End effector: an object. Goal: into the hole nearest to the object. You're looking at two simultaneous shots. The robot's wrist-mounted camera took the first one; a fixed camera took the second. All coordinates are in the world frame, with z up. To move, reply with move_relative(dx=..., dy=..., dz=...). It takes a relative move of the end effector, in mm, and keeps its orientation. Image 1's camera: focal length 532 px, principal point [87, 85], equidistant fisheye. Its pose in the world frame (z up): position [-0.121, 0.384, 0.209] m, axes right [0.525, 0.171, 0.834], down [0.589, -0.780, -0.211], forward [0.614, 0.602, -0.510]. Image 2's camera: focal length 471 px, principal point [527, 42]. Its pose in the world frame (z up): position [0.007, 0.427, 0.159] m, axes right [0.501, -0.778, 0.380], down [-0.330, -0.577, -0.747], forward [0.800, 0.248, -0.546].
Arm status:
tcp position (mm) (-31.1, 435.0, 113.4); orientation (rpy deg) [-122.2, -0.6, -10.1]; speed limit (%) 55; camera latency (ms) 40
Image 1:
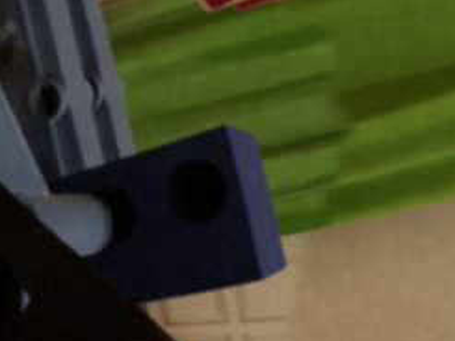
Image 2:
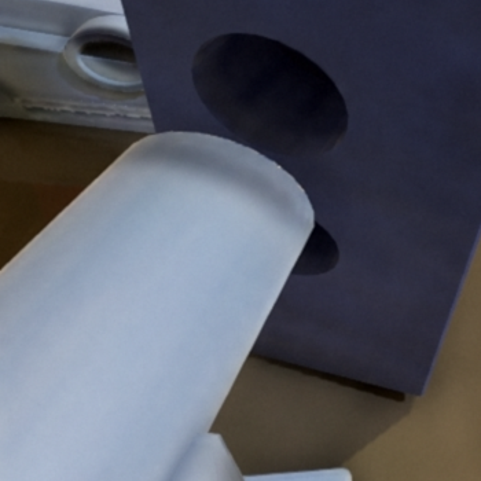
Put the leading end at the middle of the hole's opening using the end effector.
move_relative(dx=13.1, dy=10.0, dz=0.2)
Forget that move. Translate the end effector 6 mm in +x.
move_relative(dx=6.0, dy=0.0, dz=0.0)
